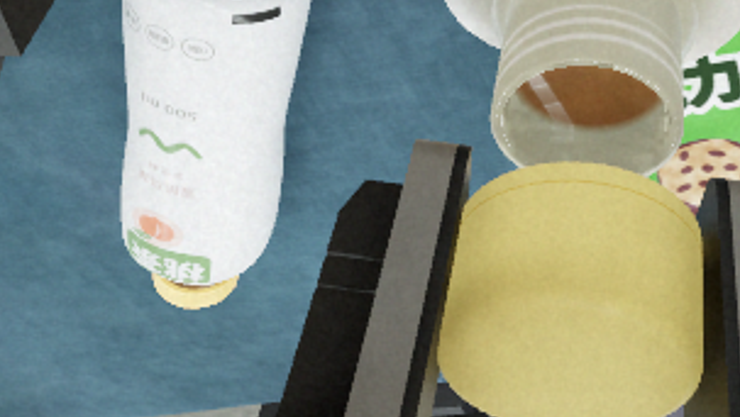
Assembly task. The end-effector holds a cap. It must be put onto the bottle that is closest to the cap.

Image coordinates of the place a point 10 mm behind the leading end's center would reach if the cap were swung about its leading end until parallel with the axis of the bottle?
(574, 308)

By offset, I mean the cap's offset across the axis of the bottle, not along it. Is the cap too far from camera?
Yes

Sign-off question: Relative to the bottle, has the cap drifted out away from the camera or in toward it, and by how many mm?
Out away from the camera, 5.0 mm

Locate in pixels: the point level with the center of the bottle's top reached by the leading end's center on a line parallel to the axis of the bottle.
(585, 152)

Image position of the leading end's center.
(579, 239)

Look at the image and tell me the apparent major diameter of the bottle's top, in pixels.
194

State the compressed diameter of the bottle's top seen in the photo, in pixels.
130

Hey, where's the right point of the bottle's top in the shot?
(684, 134)

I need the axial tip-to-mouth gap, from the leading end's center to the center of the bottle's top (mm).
14.4

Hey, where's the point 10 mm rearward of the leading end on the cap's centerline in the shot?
(574, 308)

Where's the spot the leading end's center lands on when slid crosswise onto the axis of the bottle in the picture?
(580, 215)

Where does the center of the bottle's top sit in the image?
(586, 127)

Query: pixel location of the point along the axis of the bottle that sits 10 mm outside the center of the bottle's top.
(582, 187)

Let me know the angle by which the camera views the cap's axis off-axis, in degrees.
54

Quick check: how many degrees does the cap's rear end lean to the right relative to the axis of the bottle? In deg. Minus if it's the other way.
0
